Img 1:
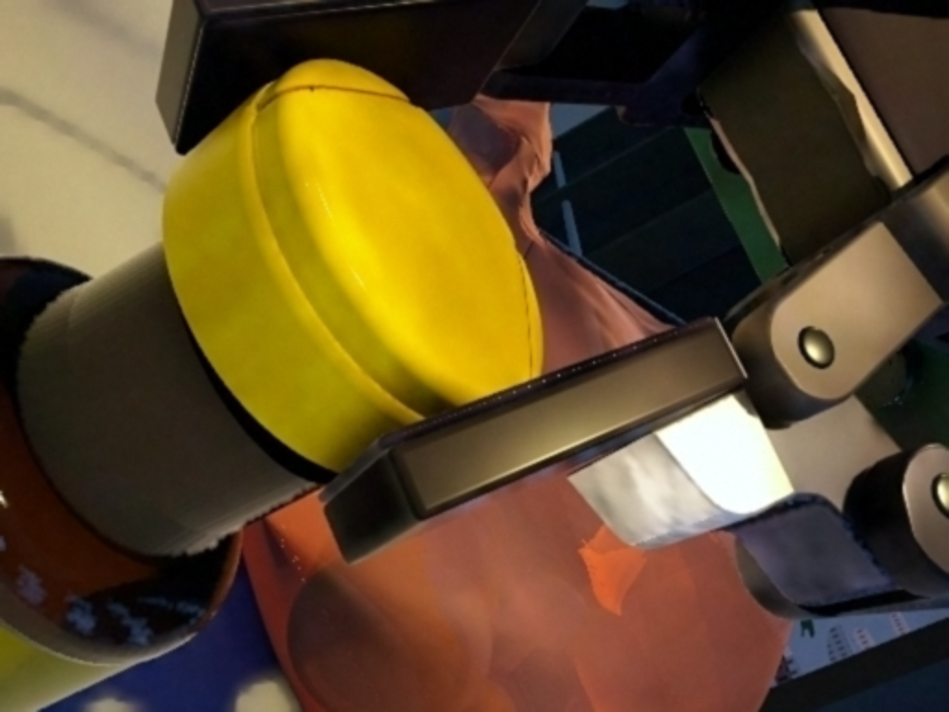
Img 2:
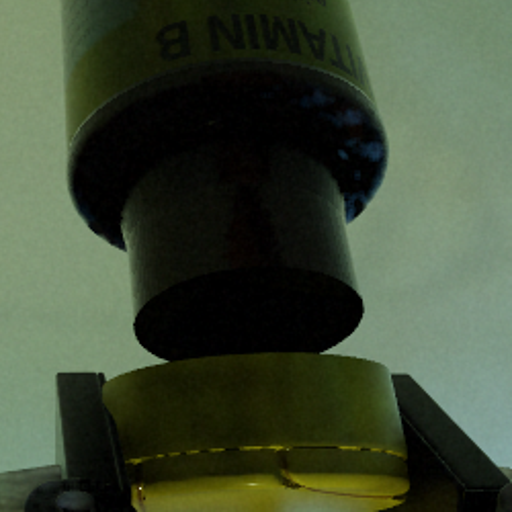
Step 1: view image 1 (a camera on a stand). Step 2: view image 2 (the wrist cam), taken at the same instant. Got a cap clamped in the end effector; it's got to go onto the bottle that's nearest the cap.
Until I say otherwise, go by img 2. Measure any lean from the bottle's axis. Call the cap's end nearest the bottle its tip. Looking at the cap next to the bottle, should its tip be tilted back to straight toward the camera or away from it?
Its tip should be tilted back away from the camera.

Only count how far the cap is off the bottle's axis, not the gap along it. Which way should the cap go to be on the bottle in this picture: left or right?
right

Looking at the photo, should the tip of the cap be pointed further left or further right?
It should be pointed further left.

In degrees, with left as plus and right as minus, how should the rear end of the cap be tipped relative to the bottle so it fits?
-1.9°

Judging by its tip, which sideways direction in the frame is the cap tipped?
Right

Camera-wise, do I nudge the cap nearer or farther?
nearer

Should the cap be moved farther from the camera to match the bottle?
No
